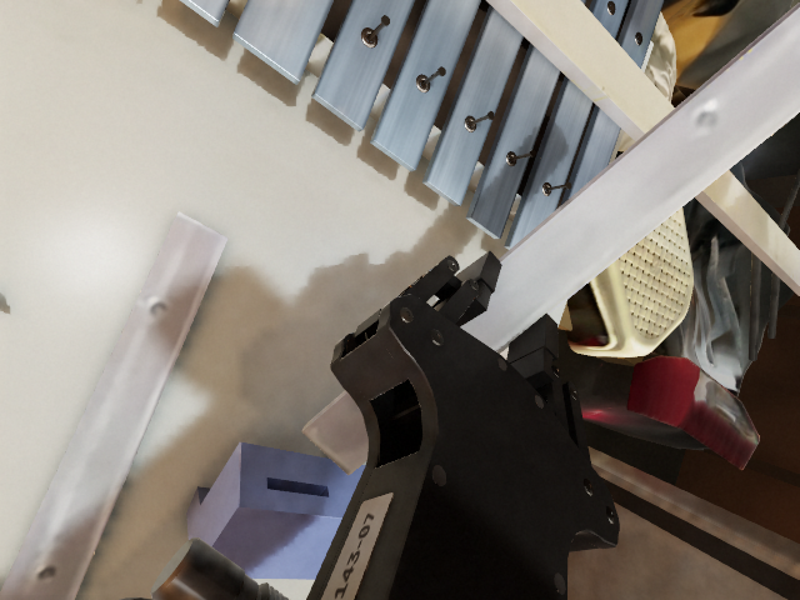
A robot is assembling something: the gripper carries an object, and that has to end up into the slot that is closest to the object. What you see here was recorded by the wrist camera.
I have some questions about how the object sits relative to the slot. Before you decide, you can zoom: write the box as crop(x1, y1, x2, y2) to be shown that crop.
crop(210, 250, 530, 570)
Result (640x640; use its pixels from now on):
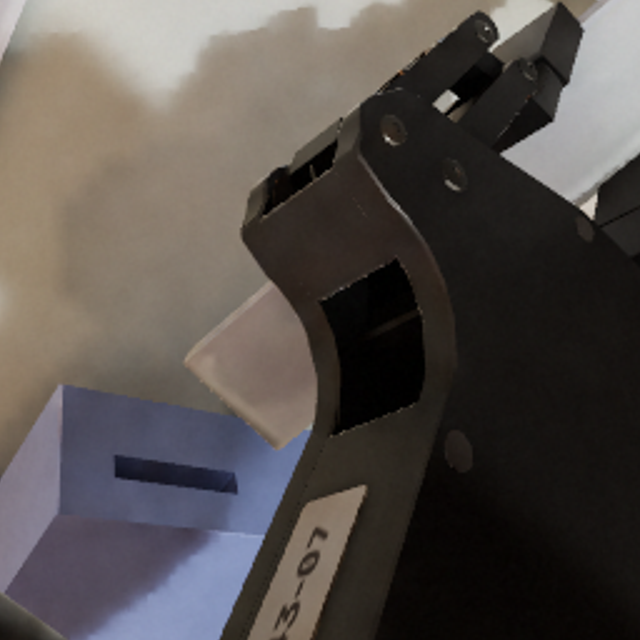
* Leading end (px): [231, 403]
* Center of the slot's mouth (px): [178, 475]
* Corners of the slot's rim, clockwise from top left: [113, 454], [235, 472], [238, 494], [114, 477]
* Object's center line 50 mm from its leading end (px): [387, 275]
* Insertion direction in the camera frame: [-0.54, 0.79, 0.28]
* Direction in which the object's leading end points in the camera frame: [-0.72, 0.65, 0.25]
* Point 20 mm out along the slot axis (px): [218, 418]
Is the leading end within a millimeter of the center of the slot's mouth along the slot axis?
No
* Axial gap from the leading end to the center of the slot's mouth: 26 mm
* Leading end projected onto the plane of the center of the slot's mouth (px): [179, 476]
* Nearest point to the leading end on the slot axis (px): [230, 402]
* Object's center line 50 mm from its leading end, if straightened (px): [345, 244]
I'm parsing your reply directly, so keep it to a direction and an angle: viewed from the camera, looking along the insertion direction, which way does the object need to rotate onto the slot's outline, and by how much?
counterclockwise 23.4°
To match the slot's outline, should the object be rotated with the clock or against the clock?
against
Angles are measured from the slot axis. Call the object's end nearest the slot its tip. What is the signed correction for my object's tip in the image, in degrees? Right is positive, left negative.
13.1°
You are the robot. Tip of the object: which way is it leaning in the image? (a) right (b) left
b
